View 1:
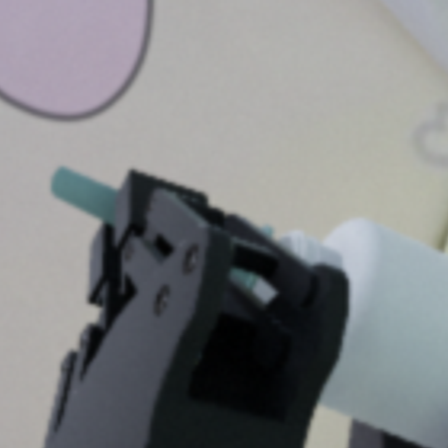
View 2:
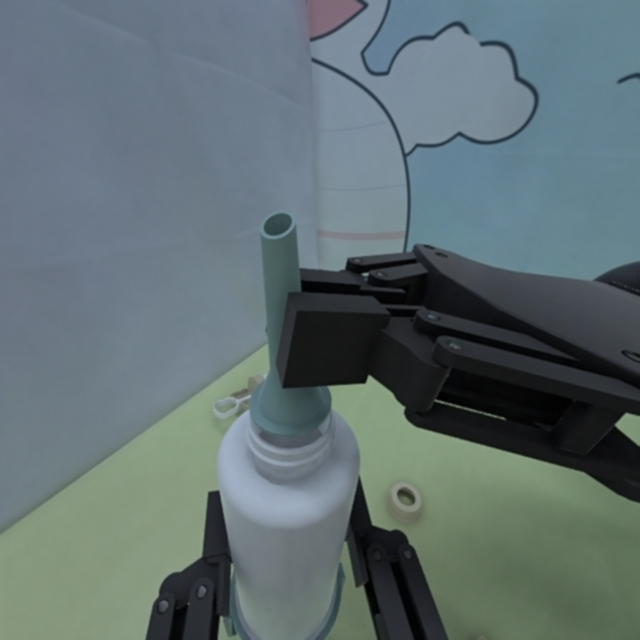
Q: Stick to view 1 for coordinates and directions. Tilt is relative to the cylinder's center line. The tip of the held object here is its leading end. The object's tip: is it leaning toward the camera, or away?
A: toward
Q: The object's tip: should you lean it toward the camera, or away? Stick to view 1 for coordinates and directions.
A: away
